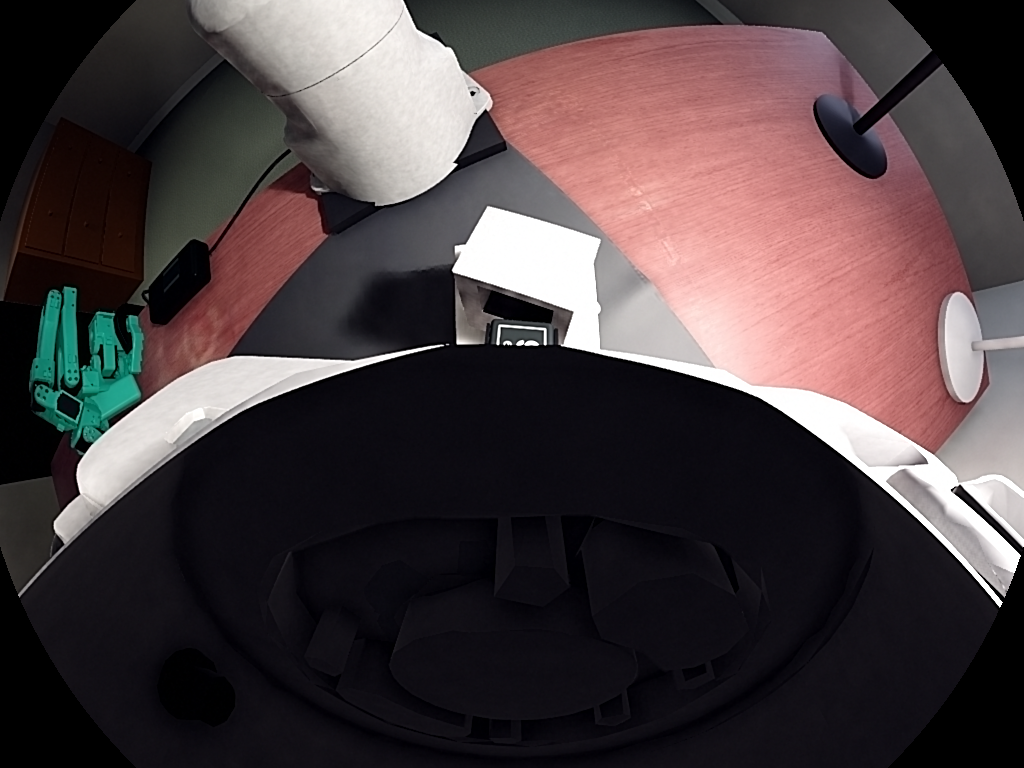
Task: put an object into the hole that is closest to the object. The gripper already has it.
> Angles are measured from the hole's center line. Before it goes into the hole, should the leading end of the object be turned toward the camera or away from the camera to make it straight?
toward

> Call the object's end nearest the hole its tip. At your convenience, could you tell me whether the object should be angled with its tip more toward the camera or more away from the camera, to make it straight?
Toward

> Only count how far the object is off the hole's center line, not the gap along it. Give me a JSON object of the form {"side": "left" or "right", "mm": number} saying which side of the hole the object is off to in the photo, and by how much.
{"side": "right", "mm": 6.1}

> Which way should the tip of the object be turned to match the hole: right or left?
Right

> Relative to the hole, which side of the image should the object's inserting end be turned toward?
Right

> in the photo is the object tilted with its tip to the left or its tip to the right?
left
